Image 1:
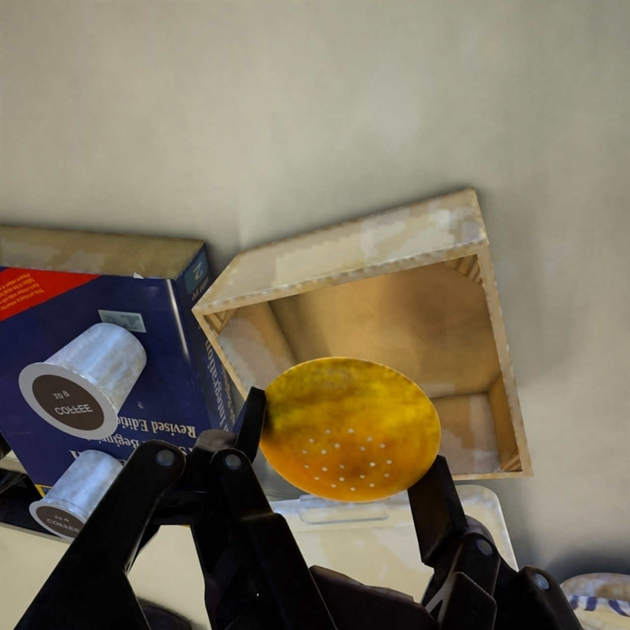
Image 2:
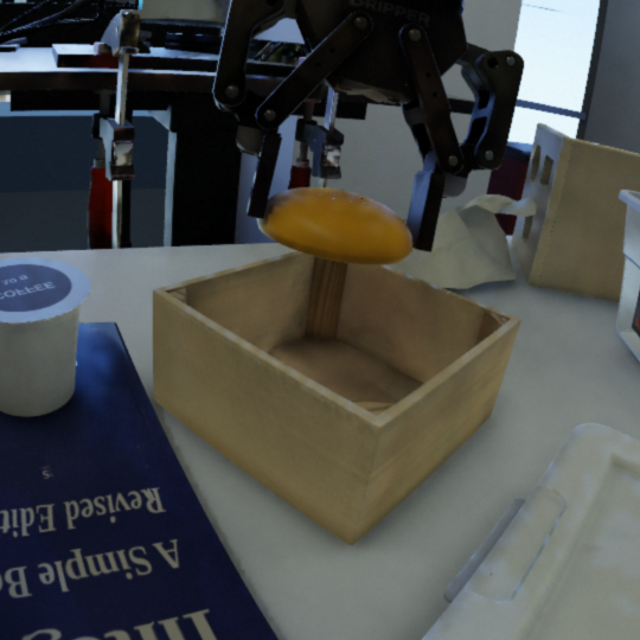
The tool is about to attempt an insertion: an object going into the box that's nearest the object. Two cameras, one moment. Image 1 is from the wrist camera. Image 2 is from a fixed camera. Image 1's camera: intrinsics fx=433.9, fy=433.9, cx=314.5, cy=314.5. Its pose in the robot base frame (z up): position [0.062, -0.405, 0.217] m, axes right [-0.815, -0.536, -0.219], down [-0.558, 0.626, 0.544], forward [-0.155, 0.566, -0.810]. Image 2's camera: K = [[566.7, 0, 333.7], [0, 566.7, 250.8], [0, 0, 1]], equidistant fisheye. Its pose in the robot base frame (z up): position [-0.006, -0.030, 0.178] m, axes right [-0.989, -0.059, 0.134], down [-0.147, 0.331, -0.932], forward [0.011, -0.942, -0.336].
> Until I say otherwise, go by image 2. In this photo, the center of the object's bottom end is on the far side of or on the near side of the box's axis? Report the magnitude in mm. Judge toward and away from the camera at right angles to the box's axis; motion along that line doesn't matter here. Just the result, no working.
7.0 mm to the far side
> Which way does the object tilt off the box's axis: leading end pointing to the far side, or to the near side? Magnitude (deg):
3° to the near side
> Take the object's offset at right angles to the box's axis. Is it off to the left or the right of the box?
left
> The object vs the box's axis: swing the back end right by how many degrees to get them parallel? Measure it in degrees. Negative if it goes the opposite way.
-4
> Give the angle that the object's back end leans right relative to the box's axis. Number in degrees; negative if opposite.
4
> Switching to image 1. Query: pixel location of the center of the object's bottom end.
(346, 424)
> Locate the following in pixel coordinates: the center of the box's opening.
(367, 395)
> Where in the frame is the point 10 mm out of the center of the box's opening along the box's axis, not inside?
(364, 410)
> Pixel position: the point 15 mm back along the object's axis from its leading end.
(343, 453)
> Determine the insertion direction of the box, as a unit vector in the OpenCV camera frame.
[0.22, -0.54, 0.81]
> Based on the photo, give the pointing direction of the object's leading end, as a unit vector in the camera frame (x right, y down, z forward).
[0.14, -0.54, 0.83]
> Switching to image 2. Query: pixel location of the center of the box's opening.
(347, 308)
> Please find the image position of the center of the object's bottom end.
(333, 238)
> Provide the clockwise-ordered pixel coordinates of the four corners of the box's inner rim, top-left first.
(164, 292), (329, 245), (511, 318), (379, 418)
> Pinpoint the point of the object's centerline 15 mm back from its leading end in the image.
(339, 208)
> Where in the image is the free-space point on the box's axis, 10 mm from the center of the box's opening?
(350, 289)
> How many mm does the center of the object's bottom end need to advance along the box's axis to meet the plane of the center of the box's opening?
31.1 mm
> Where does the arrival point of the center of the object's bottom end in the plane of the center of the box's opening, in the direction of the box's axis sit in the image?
(324, 298)
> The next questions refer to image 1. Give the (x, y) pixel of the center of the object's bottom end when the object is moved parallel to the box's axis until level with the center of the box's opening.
(356, 374)
